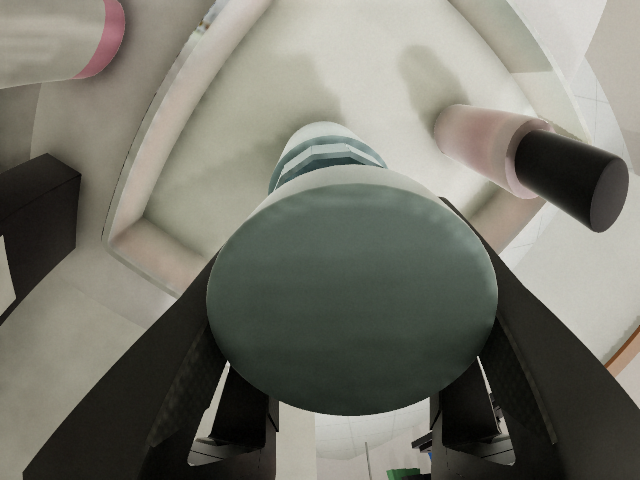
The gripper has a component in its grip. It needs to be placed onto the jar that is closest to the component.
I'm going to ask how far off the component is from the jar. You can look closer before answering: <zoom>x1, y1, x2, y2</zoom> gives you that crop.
<zoom>160, 0, 550, 390</zoom>
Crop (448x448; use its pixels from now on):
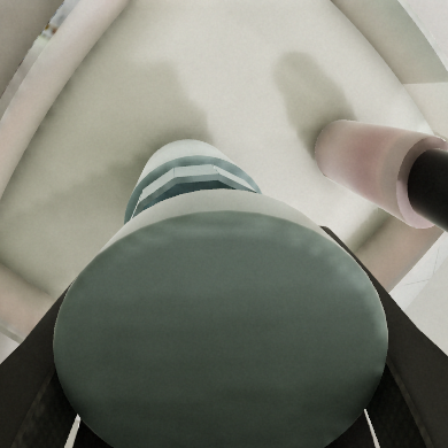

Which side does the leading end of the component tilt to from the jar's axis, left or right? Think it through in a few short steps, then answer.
Leading end at [220, 322]
10 mm back along its center line: [221, 363]
If it were straight, that would be at [229, 367]
The difference has a component of 7.4 px left
At about 7.57 px/mm, that's 7.4 / 7.57 = 1.0 mm
Its rear end leans asin(1.0 / 10) = 6° that way, so its leading end points right
Final answer: Right

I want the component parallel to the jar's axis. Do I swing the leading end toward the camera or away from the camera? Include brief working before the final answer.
If it were straight, the component would be seen about 38° from end-on
It's seen about 33° from end-on
Its rear end leans 38 - 33 = 5° toward the camera, so its leading end points away from the camera
Final answer: Toward

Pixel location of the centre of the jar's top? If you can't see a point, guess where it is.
[202, 251]

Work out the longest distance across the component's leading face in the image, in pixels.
256 px

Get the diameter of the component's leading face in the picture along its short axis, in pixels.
222 px

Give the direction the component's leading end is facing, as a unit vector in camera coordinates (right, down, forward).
[0.08, -0.41, 0.91]

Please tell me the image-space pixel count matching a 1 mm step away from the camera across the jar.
4.0

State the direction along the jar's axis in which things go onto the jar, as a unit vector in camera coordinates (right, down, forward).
[-0.04, -0.48, 0.88]

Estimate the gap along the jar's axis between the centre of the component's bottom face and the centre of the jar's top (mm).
26.6 mm

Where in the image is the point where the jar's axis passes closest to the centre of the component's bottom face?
[216, 321]

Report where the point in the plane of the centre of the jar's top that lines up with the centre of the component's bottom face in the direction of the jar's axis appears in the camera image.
[204, 251]
